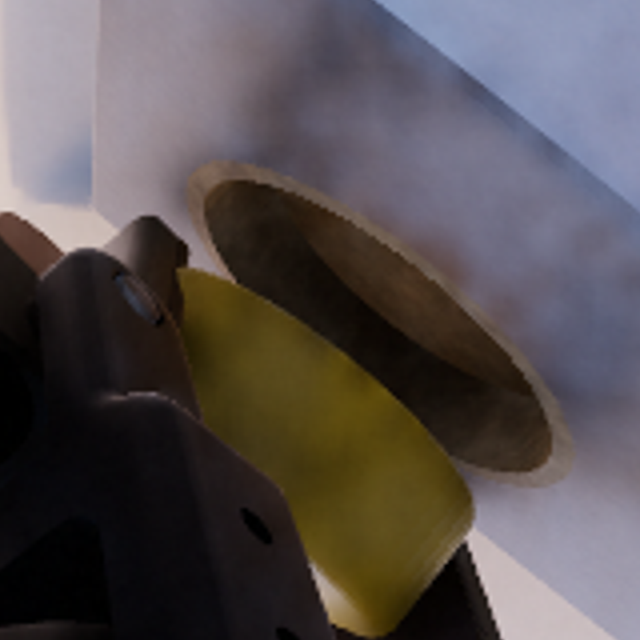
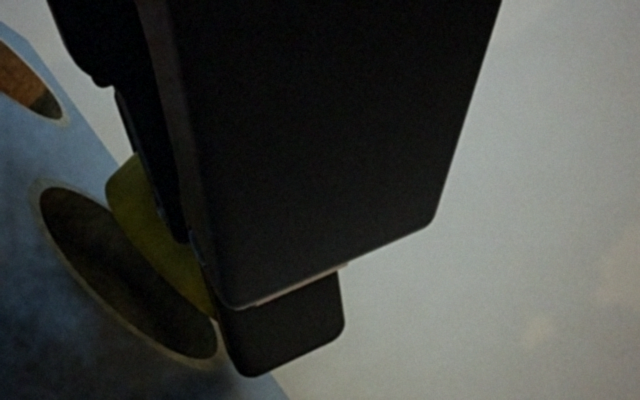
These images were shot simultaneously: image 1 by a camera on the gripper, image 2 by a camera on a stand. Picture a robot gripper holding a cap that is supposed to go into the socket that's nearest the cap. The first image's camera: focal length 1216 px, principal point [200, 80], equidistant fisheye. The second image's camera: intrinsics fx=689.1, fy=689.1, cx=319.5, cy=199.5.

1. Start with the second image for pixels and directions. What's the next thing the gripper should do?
Shift the cap 4.9 mm up in the image and 7.8 mm toward the camera. Then guide it straight in.
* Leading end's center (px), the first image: [318, 398]
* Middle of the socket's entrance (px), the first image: [369, 336]
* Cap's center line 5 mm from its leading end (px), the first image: [288, 433]
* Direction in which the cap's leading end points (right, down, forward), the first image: [0.65, -0.66, 0.37]
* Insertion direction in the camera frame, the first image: [0.65, -0.66, 0.38]
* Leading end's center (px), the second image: [182, 259]
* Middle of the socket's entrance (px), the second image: [134, 270]
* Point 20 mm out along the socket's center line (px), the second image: [211, 195]
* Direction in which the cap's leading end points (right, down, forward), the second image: [-0.73, 0.69, 0.04]
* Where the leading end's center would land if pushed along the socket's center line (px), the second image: [161, 280]
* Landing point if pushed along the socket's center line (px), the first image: [352, 357]
